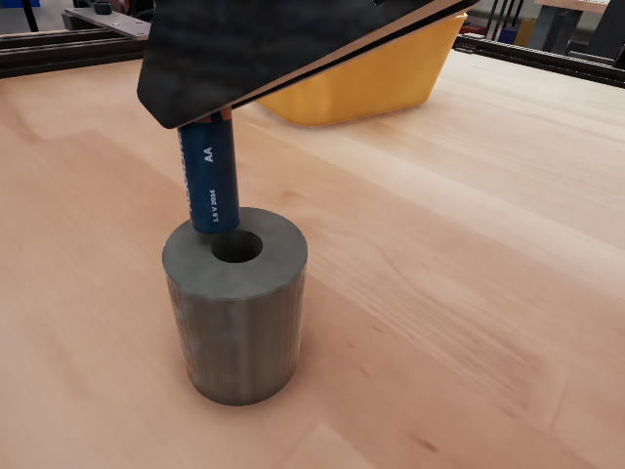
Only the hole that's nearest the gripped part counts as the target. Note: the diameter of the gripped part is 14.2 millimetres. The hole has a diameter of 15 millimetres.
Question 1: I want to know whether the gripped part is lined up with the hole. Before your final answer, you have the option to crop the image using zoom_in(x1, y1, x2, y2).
zoom_in(100, 80, 330, 310)
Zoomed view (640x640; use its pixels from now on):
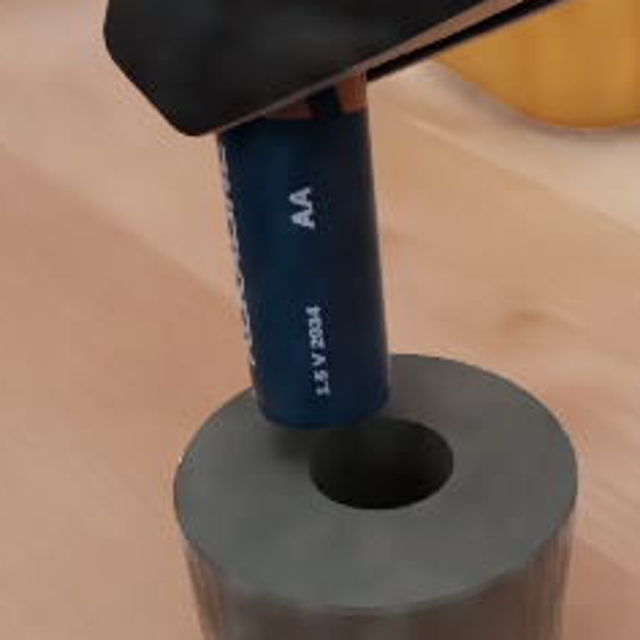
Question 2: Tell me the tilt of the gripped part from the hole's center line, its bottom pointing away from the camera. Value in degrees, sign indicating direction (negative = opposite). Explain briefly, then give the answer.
Bottom at (325, 403)
20 mm back along its center line: (303, 215)
If it were straight, that would be at (308, 231)
The difference has a component of 20.8 px farther from the camera
At about 4.85 px/mm, that's 20.8 / 4.85 = 4.3 mm
Its back end leans asin(4.3 / 20) = 12° that way, so its bottom points closer to the camera
So: -12
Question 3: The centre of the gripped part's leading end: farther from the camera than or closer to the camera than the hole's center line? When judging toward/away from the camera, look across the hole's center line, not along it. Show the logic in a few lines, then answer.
Bottom at (325, 403), hole at (381, 461)
Gap along the axis ≈ 3.5 mm
Pushed straight in, it lands at (327, 429)
Its miss has a component of 36.6 px farther from the camera
Scale that way ≈ 5.89 px/mm
Offset = 36.6 / 5.89 = 6.2 mm
So: farther
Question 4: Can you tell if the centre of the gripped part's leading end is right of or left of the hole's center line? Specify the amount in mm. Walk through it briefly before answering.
Bottom at (325, 403), hole at (381, 461)
Gap along the axis ≈ 3.5 mm
Pushed straight in, it lands at (327, 429)
Its miss has a component of 51.6 px left
Scale that way ≈ 9.64 px/mm
Offset = 51.6 / 9.64 = 5.4 mm
So: left, 5.4 mm
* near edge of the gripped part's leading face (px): (325, 431)
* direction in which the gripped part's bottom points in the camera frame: [0.00, 0.90, 0.44]
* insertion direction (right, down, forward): [-0.08, 0.79, 0.61]
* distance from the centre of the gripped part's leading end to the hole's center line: 8.2 mm
